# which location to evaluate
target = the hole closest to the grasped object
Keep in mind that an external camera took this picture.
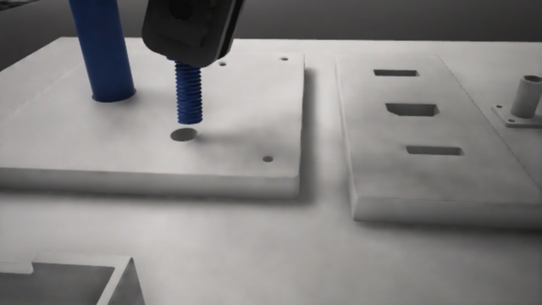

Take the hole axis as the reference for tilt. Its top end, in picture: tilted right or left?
right
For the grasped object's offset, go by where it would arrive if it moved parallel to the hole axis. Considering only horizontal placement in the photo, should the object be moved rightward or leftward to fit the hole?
It should be moved leftward.
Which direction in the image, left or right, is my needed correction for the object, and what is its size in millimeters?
Left, 2.5 mm
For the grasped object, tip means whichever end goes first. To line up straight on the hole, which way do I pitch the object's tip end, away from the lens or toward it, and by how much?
Away from the lens, 12°
